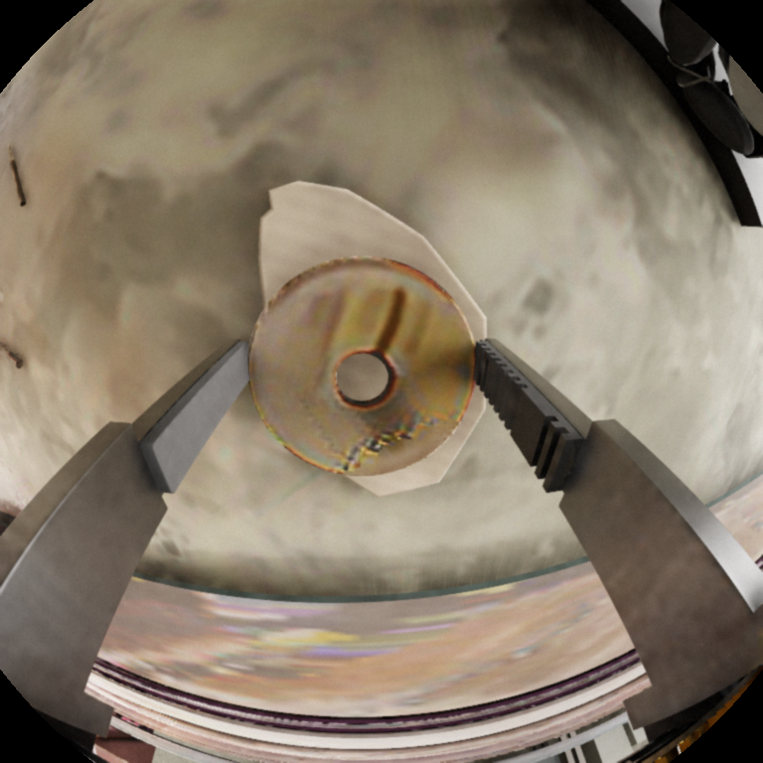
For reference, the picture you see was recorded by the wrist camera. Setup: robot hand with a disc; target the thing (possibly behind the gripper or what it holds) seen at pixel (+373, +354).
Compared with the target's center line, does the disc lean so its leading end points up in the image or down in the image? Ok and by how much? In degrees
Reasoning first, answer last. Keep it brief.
Leading end at [362, 376]
10 mm back along its center line: [361, 388]
If it were straight, that would be at [361, 388]
The difference has a component of 0.1 px down in the image
At about 3.45 px/mm, that's 0.1 / 3.45 = 0.0 mm
Its back end leans asin(0.0 / 10) = 0° that way
=> 0°
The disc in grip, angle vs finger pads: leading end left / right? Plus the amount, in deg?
Can't tell exactly from this view: somewhere between 15° left and 20° right. I'd look again from closer, or from another side.
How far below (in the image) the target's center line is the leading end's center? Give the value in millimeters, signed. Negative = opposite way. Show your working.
Leading end at [362, 376], target at [373, 354]
Gap along the axis ≈ 24.8 mm
Pushed straight on, it lands at [363, 355]
Its miss has a component of 1.6 px down in the image
Scale that way ≈ 2.6 px/mm
Offset = 1.6 / 2.6 = 0.6 mm
=> 0.6
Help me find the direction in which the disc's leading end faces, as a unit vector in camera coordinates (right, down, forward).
[-0.05, -0.33, 0.94]
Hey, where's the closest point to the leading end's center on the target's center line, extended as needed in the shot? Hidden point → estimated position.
[374, 374]
